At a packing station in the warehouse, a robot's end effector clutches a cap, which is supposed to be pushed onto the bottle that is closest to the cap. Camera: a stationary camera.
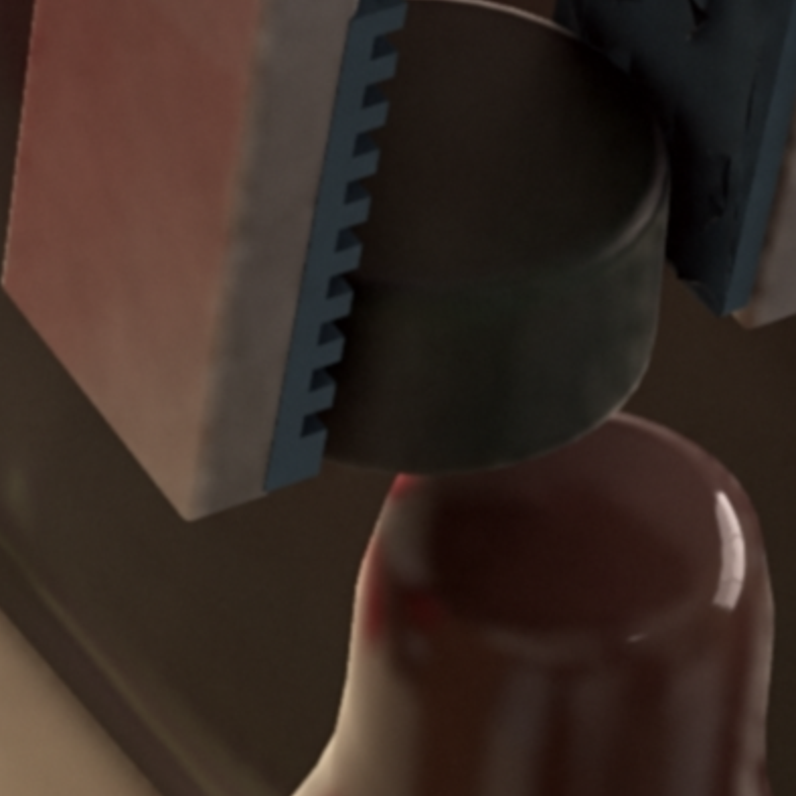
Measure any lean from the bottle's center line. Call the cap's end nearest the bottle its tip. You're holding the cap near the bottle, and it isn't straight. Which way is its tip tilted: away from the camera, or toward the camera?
toward
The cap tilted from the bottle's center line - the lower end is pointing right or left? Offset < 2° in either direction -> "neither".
neither
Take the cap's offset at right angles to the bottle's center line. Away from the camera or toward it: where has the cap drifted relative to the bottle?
Away from it
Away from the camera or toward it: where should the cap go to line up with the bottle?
Toward it
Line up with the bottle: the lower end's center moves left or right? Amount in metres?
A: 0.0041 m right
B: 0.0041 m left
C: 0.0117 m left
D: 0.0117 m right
D
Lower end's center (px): [409, 322]
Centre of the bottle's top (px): [574, 517]
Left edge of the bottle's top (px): [409, 502]
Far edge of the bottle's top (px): [583, 401]
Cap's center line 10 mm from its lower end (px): [417, 200]
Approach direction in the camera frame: [-0.05, 0.70, 0.71]
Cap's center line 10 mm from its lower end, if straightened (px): [418, 209]
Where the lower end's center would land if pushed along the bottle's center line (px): [397, 470]
